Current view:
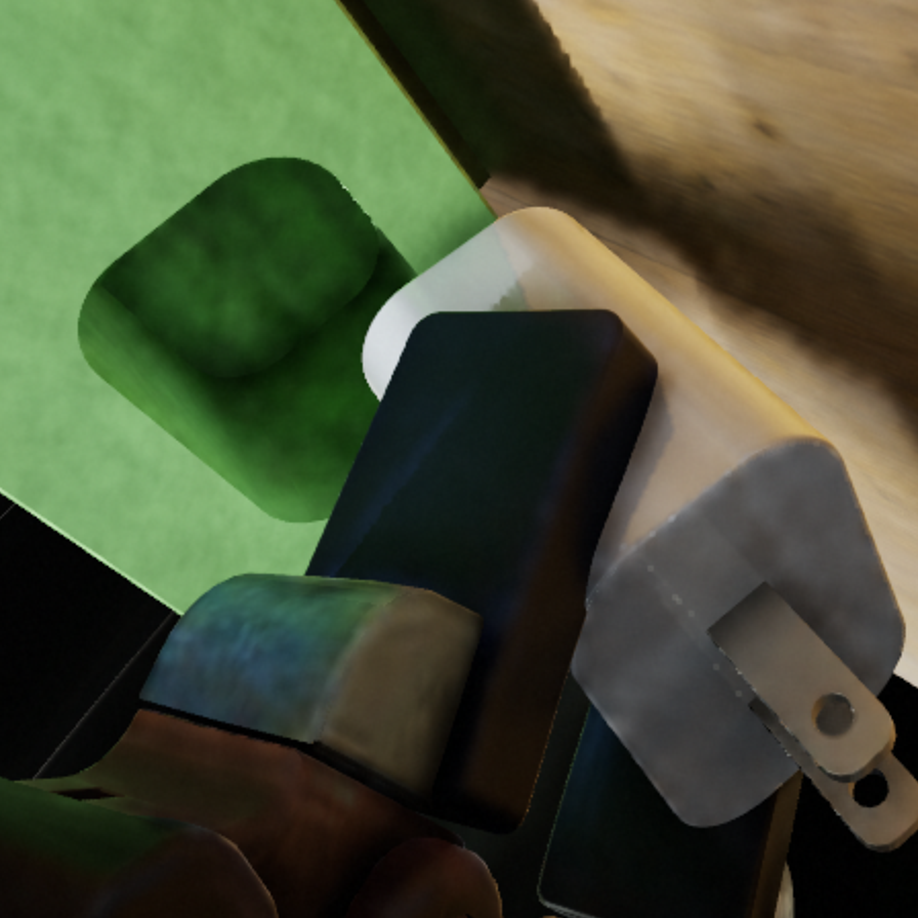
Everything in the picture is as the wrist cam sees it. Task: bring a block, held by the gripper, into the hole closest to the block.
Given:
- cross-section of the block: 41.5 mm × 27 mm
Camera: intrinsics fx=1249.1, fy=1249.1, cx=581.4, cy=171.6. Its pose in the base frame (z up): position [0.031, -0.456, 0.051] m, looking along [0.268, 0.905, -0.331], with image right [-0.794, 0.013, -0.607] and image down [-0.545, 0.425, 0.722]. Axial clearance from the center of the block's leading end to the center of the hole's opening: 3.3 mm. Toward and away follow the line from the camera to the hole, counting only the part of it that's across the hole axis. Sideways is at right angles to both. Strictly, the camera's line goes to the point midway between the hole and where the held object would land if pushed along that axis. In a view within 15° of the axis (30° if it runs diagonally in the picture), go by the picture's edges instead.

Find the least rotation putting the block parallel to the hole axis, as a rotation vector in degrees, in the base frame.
[0, 0, -1]

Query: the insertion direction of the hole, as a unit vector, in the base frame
[0.83, 0.50, -0.24]

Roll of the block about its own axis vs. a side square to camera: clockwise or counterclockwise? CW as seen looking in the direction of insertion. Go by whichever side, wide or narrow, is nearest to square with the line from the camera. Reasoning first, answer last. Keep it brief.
Across its leading end, its midline runs from (423, 459) to (622, 309)
Square to the camera, that would run from (430, 468) to (616, 300)
So it's rolled about 7° clockwise
Answer: Clockwise

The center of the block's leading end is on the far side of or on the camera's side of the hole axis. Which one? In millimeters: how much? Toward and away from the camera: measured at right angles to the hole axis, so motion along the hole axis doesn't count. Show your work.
Leading end at (525, 382), hole at (299, 354)
Gap along the axis ≈ 3.3 mm
Pushed straight in, it lands at (511, 366)
Its miss has a component of 138.6 px away from the camera
Scale that way ≈ 7.13 px/mm
Offset = 138.6 / 7.13 = 19.4 mm
Answer: Far side, 19.4 mm

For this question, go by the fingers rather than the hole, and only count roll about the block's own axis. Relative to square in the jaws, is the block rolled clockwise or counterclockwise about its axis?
Clockwise

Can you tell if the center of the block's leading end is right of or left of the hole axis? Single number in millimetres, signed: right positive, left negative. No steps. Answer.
16.4

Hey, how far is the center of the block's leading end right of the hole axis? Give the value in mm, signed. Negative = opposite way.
16.4

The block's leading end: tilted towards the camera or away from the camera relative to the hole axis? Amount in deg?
Away, 1 degree

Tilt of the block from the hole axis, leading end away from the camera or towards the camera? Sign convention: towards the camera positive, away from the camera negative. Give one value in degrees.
-1

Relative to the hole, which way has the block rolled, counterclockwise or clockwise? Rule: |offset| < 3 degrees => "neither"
Clockwise
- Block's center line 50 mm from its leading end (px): (824, 722)
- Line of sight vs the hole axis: 39 degrees
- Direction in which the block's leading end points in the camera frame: [-0.50, -0.40, 0.76]
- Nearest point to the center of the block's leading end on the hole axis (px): (311, 372)
